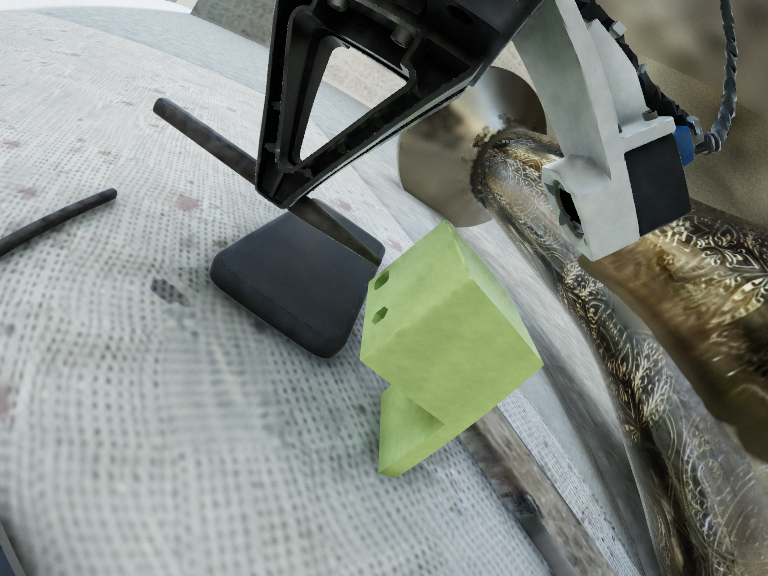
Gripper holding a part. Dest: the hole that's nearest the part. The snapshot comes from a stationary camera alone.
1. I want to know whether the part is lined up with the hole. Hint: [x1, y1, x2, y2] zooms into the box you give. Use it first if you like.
[320, 190, 430, 300]
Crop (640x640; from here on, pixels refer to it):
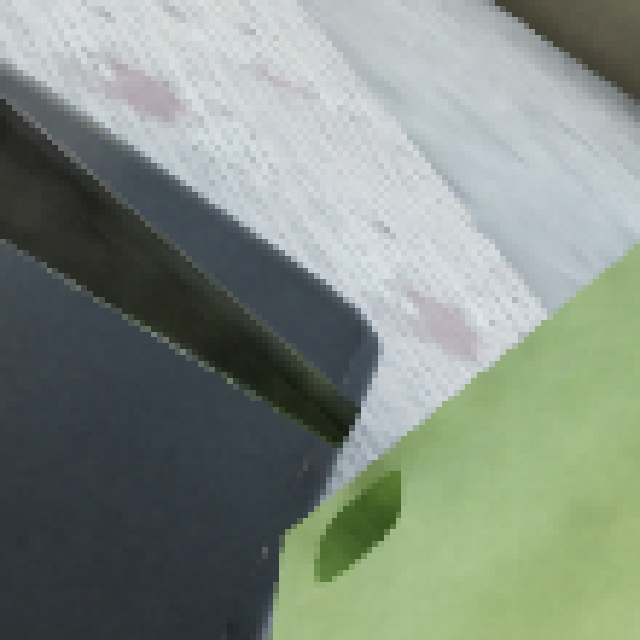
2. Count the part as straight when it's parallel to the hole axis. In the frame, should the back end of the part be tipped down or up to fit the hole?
up
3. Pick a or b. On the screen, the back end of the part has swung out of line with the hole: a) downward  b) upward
a
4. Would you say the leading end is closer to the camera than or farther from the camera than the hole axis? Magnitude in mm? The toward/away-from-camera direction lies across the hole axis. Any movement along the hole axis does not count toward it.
4 mm farther
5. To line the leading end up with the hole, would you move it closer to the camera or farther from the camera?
Closer
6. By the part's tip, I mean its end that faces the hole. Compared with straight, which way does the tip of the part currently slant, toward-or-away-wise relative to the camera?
Toward the camera
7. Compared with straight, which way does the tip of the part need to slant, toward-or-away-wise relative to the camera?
Away from the camera
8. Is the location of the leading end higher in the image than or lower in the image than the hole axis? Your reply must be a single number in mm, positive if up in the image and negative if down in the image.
+4
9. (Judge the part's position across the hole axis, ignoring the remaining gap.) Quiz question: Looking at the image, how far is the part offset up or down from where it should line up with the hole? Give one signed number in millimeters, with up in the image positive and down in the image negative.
+4 mm
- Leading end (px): x=349, y=427
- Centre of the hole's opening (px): x=359, y=526
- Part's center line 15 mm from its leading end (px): x=148, y=279
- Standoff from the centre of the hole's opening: 3 mm
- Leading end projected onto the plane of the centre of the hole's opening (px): x=388, y=465
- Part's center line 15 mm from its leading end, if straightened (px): x=171, y=257
